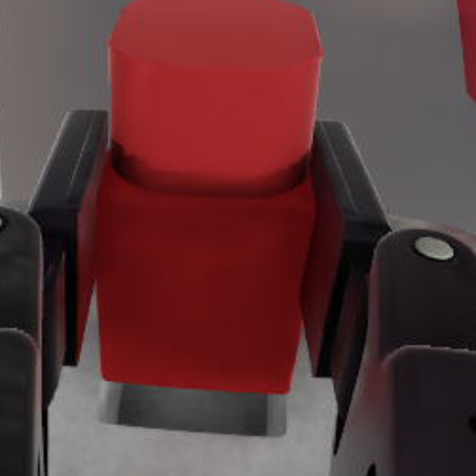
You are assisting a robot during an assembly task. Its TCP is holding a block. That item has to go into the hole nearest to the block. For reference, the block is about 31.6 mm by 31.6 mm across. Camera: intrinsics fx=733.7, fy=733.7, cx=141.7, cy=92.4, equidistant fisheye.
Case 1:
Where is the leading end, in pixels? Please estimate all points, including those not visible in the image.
(201, 325)
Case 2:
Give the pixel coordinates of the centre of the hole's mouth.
(197, 351)
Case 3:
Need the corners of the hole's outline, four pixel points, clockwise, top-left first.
(121, 274), (287, 286), (286, 437), (94, 422)
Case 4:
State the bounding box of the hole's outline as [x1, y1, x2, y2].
[94, 274, 287, 437]
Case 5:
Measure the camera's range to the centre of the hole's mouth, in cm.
14.2 cm
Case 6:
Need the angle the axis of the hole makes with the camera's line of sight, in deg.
31°
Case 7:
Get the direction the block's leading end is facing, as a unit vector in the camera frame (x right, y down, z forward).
[0.00, 0.90, 0.44]
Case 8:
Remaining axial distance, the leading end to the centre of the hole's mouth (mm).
8.5 mm
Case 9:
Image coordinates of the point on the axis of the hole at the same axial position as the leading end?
(199, 327)
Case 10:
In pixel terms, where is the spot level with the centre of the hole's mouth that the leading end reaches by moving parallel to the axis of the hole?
(199, 349)
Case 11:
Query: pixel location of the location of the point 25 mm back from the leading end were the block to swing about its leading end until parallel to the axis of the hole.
(207, 237)
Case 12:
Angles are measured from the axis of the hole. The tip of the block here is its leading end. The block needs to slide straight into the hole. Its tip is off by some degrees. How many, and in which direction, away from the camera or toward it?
13 degrees, toward the camera.
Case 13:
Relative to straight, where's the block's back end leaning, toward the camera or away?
It's leaning away from the camera.
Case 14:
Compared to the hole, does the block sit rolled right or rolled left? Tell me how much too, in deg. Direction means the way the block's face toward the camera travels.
0°
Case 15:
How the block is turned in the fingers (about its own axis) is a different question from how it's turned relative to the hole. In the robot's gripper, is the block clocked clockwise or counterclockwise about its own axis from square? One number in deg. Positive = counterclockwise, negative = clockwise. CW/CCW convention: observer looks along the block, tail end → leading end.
-2
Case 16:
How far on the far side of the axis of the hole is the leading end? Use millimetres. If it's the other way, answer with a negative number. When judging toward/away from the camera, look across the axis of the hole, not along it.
0.5
